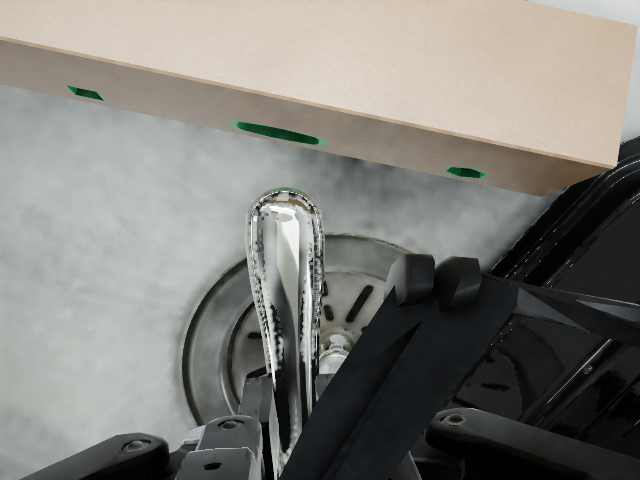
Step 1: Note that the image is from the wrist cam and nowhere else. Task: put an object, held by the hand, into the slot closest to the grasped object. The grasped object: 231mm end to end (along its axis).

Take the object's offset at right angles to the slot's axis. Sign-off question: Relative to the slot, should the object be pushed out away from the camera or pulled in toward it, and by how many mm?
In toward the camera, 2.4 mm
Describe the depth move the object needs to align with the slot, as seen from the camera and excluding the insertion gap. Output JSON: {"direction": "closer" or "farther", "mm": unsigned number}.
{"direction": "closer", "mm": 2.4}
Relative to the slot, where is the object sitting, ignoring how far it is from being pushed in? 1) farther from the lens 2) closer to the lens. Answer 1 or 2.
1
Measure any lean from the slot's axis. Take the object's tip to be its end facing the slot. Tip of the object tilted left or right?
Left
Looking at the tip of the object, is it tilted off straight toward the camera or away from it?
Toward
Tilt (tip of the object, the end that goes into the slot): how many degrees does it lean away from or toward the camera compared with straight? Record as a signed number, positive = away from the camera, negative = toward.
-9°
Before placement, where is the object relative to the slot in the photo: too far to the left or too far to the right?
It's too far to the right.
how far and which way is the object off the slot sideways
3.9 mm right
